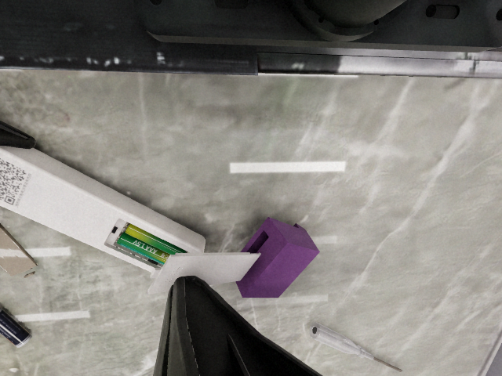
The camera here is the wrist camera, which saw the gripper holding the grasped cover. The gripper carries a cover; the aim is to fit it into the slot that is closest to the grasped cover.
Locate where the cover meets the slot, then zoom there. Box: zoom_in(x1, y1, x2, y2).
zoom_in(110, 176, 310, 376)
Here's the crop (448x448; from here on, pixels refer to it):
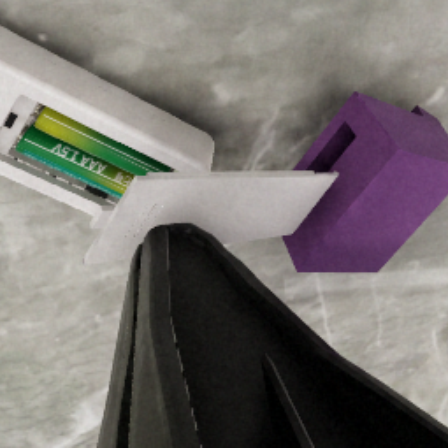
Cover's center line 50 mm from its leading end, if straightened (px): [156, 181]
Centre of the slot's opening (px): [323, 162]
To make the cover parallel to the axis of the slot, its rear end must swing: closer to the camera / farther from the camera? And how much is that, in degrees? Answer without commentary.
Farther, 5°
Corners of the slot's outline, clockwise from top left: [345, 120], [356, 136], [300, 205], [292, 187]
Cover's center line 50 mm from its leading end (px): [160, 216]
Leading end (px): [316, 202]
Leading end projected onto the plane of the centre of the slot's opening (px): [322, 203]
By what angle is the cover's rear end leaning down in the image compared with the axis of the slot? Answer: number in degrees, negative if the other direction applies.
7
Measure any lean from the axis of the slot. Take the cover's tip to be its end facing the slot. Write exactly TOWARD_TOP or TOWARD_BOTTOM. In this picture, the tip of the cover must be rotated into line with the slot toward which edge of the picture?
TOWARD_BOTTOM
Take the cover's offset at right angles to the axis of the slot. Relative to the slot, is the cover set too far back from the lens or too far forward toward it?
Too far forward toward the lens, 2.4 mm.
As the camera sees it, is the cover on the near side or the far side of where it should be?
the near side
